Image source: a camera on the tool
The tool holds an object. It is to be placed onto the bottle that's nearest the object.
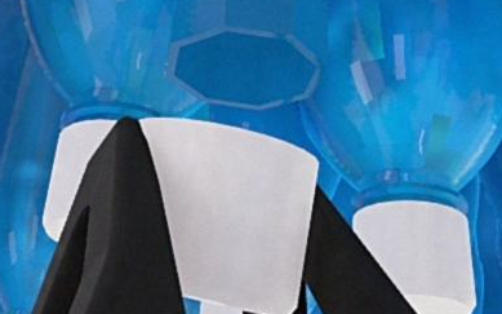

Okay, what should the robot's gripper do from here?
Tilt the object's rear end 7° right and 13° towards the camera, pivoting on its leading end. Shift the object 2 mm right and 13 mm towards the camera. Then guide it straight on.
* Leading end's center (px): [223, 146]
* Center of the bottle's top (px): [243, 71]
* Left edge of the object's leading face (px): [132, 127]
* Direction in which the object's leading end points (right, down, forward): [0.22, -0.92, 0.32]
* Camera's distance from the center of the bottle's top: 12.2 cm
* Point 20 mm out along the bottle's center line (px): [235, 194]
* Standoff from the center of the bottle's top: 7 mm
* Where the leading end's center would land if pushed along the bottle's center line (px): [226, 109]
